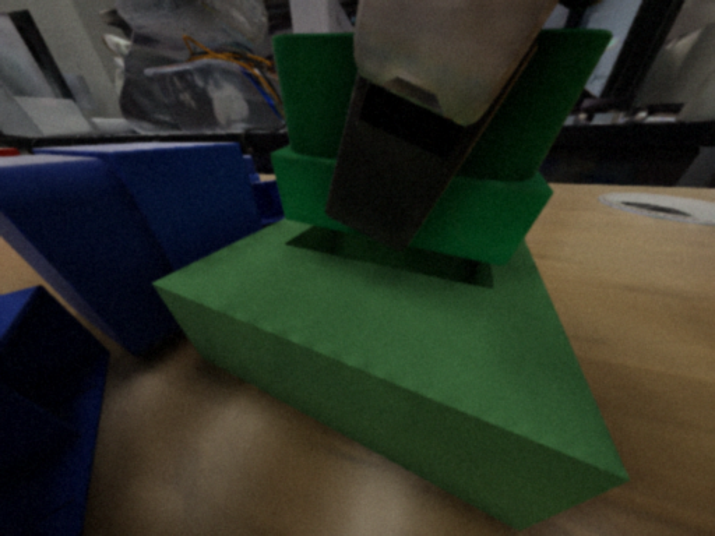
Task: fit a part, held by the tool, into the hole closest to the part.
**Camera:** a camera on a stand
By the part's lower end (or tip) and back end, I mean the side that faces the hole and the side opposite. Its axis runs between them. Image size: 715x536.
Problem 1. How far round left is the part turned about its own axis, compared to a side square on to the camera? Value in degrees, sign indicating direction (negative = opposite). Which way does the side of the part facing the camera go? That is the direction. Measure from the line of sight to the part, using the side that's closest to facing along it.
8.6

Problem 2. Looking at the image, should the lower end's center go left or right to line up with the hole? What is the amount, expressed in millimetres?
left, 1.8 mm

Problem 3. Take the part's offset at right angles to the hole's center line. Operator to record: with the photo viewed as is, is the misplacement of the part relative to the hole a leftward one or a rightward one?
Rightward

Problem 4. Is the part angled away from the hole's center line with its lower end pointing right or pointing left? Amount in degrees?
left, 3.5 deg

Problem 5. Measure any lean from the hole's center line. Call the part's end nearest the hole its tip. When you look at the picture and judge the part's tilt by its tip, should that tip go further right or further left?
The tip should go further right.

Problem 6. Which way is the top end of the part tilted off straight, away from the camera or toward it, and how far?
Toward the camera, 9.6 degrees

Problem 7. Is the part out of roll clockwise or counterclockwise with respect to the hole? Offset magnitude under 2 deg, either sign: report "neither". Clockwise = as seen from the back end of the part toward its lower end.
counterclockwise

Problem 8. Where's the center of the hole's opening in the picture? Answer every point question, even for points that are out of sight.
x=386, y=240

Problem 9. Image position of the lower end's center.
x=393, y=214

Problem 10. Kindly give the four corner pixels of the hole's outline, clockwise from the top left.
x=283, y=244, x=331, y=214, x=487, y=236, x=494, y=289

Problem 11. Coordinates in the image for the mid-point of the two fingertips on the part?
x=384, y=193

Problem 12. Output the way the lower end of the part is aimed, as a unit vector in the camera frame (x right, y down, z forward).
[-0.02, 0.73, 0.68]

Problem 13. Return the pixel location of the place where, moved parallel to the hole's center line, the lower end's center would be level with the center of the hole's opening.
x=391, y=241
